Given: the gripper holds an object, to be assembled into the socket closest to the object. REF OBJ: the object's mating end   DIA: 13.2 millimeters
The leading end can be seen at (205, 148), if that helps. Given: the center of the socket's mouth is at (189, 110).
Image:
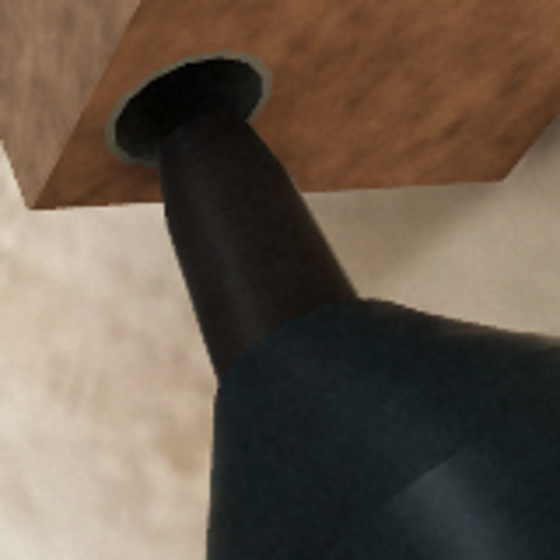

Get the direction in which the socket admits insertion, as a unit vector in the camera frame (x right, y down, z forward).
[-0.33, -0.76, 0.57]
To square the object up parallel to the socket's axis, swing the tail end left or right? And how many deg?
right, 1°
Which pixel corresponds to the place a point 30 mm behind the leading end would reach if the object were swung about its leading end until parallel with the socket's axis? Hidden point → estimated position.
(331, 417)
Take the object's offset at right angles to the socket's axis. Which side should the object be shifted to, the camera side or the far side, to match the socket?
The camera side, 6.4 mm.
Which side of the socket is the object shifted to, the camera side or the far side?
The far side, 6.4 mm.
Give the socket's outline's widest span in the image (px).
157 px
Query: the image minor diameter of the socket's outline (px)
85 px
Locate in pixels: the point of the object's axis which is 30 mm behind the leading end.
(318, 407)
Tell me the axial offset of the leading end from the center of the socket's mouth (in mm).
0.5 mm
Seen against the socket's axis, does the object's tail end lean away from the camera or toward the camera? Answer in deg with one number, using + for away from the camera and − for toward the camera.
-6
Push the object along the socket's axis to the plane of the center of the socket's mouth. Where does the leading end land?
(203, 144)
